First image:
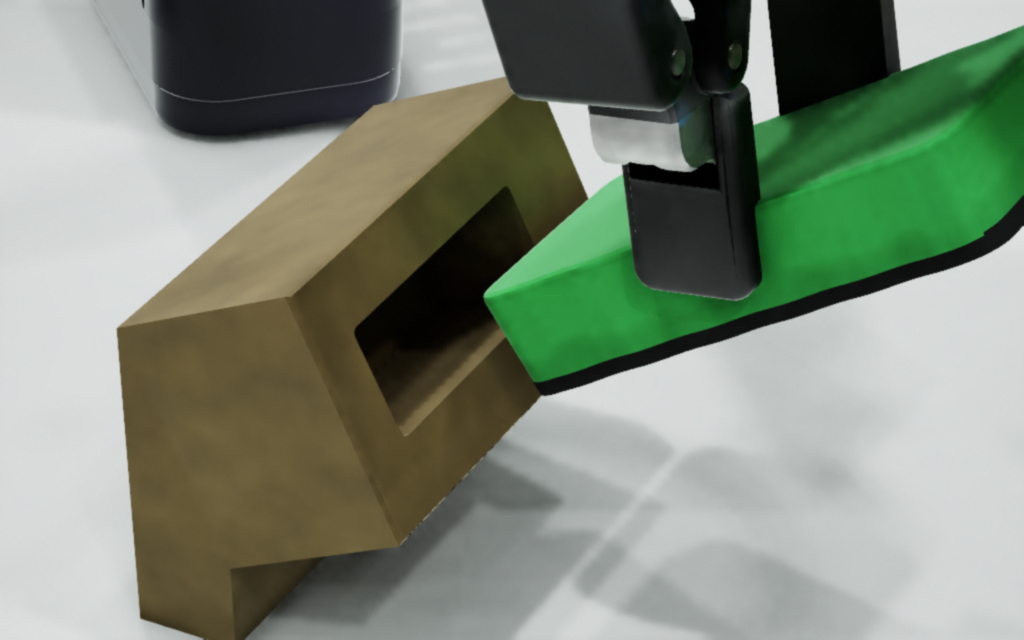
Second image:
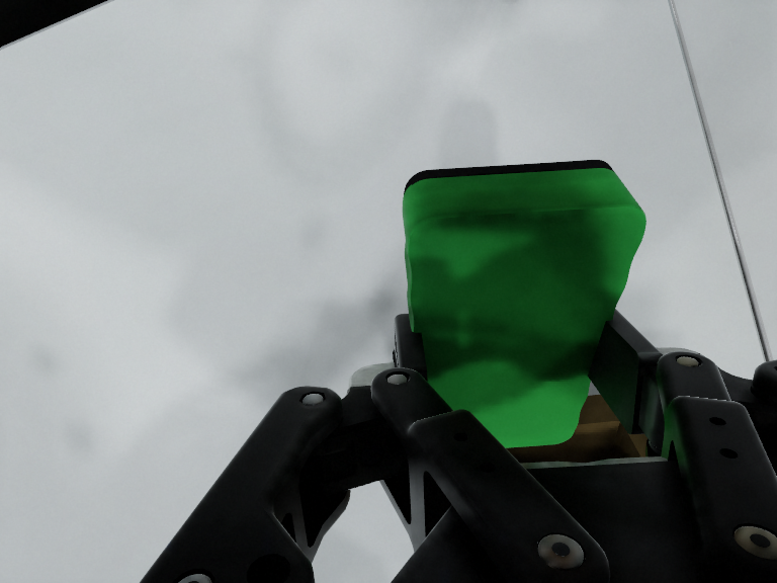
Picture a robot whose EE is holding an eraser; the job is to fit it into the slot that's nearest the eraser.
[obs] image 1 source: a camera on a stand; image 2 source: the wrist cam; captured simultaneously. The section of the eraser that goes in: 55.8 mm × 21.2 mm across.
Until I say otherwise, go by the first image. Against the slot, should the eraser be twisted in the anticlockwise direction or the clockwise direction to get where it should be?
anticlockwise
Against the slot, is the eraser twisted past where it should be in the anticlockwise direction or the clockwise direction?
clockwise
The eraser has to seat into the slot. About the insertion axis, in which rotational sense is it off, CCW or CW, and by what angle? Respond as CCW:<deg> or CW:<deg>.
CW:2
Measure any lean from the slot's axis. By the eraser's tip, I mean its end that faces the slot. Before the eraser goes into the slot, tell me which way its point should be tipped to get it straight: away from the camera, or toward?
Toward
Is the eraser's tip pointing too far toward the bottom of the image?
Yes
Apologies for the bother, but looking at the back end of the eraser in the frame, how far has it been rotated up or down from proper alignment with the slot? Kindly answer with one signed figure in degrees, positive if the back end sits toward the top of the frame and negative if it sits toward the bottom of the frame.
+7°
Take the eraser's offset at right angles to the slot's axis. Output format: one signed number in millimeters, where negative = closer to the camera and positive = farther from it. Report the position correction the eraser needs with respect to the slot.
-25.2
